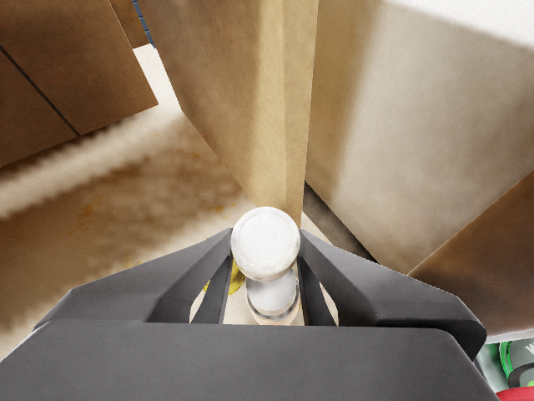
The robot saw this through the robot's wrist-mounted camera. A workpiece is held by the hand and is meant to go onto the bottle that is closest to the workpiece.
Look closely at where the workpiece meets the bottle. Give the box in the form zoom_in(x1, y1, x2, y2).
zoom_in(150, 150, 330, 330)
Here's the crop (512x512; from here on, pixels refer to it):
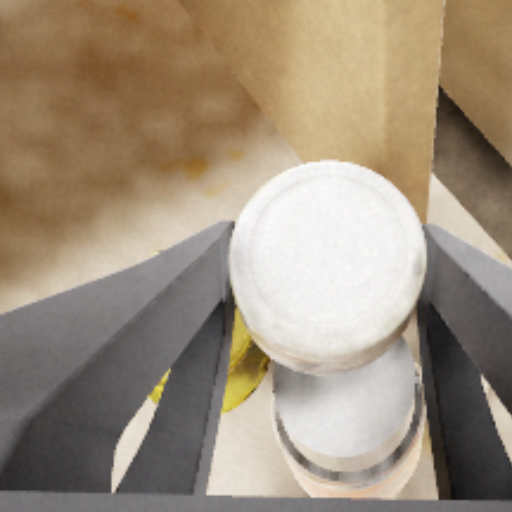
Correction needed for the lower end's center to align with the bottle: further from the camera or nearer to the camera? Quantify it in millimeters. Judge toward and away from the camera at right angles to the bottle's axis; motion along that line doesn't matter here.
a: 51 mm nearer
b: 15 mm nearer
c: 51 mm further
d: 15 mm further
b
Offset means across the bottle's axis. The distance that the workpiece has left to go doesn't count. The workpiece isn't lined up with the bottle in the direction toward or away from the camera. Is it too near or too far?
Too far
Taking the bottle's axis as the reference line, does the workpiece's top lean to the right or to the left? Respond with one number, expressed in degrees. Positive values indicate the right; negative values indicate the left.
4
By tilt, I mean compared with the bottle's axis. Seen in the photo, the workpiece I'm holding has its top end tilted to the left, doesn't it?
No
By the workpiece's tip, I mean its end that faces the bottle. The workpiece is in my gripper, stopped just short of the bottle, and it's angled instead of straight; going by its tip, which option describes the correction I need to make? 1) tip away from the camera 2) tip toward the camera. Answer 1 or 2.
2
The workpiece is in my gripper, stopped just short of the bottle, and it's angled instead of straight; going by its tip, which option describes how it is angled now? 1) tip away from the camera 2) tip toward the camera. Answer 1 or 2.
1
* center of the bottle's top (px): (344, 376)
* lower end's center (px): (327, 277)
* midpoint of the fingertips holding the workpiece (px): (327, 254)
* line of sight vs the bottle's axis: 17°
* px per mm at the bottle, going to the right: 6.0
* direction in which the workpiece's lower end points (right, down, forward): [-0.01, 0.49, 0.87]
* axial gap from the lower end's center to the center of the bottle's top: 7 mm
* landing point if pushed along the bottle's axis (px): (330, 294)
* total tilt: 8°
